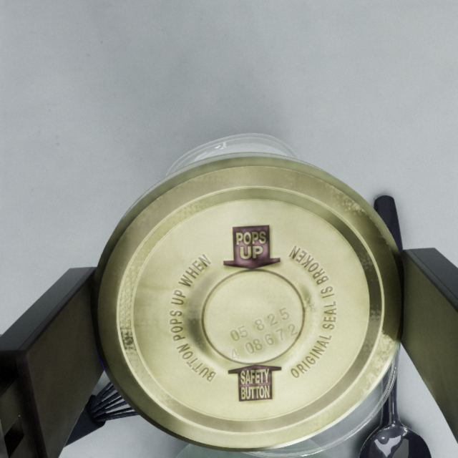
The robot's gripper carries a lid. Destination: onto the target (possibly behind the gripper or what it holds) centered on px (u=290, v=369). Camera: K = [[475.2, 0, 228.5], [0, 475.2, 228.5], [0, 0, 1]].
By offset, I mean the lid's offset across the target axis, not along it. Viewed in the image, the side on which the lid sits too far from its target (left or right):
Left
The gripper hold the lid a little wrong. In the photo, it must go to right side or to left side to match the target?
Right side
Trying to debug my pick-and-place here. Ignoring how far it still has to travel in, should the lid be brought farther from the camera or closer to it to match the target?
Farther
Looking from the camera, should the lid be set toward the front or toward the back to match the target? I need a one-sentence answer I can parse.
It should be set toward the back.
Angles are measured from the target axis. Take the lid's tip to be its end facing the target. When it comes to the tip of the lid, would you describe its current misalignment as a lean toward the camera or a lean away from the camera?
Away
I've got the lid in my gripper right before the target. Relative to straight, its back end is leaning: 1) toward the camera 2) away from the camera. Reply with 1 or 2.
1
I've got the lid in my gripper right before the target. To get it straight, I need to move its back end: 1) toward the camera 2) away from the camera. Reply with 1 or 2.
2
